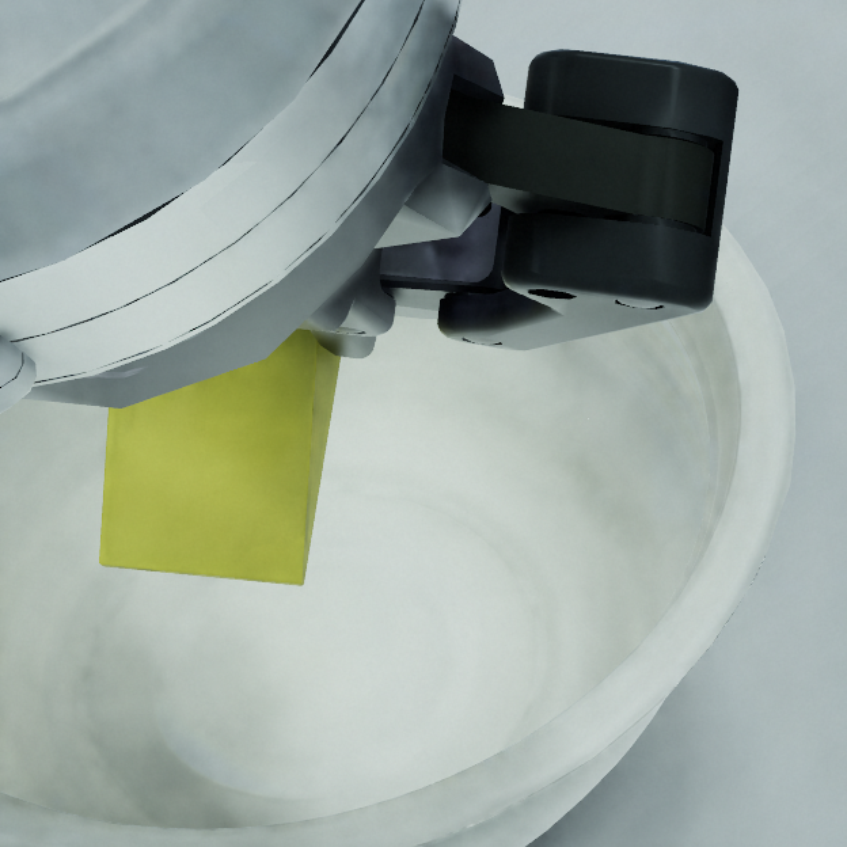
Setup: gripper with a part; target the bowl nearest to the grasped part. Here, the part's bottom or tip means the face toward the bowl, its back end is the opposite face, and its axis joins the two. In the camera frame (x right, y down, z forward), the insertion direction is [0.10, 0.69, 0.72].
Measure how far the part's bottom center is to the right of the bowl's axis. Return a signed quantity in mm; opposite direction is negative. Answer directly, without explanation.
-1.5
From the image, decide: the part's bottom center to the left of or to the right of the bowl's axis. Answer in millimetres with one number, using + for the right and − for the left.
-1.5
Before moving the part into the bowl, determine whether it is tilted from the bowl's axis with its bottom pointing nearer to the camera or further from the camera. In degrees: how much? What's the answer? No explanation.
23 degrees further
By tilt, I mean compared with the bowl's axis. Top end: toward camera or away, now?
toward
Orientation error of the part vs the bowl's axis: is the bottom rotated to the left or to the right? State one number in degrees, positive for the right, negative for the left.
10
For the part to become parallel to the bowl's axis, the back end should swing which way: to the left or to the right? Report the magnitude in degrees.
10 degrees right
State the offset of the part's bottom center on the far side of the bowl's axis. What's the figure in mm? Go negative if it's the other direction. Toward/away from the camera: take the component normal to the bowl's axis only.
-0.3
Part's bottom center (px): [237, 371]
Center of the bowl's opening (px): [261, 428]
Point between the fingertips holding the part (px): [239, 265]
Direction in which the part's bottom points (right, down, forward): [0.17, 0.32, 0.93]
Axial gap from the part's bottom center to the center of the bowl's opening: 12.9 mm
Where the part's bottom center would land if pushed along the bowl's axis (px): [251, 432]
